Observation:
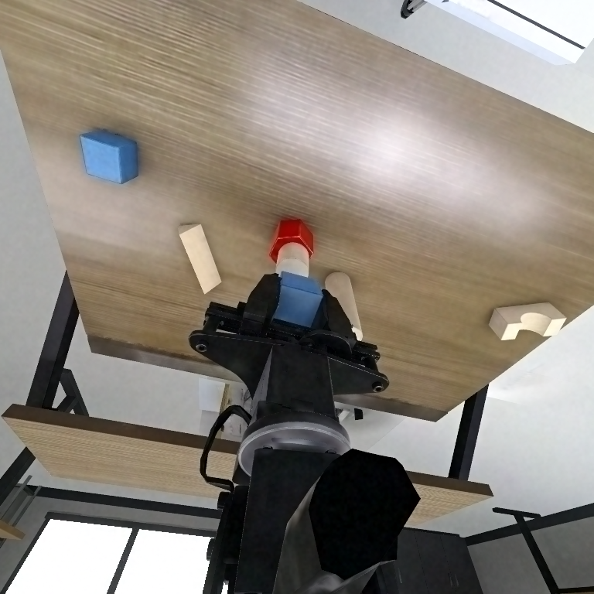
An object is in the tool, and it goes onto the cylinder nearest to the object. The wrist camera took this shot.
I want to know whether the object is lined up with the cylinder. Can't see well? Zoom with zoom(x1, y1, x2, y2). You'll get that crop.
zoom(240, 220, 370, 350)
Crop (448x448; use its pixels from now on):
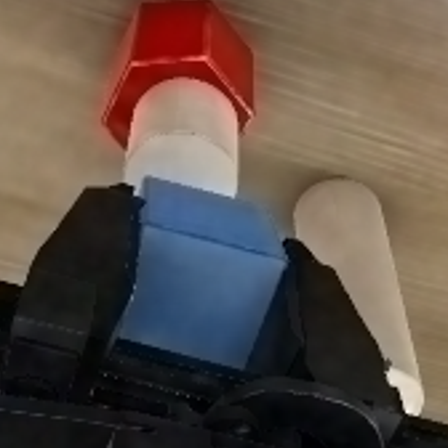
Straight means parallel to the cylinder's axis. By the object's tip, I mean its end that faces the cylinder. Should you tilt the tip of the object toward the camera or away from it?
toward
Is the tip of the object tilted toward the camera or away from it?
away
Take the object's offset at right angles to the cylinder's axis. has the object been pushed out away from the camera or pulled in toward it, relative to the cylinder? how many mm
pulled in toward the camera, 5.1 mm
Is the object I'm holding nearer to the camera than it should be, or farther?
It's nearer than it should be.
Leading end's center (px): [189, 246]
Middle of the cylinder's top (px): [179, 182]
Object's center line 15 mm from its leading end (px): [191, 274]
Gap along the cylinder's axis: 32.9 mm
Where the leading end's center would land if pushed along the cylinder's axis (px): [195, 166]
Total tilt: 15 degrees
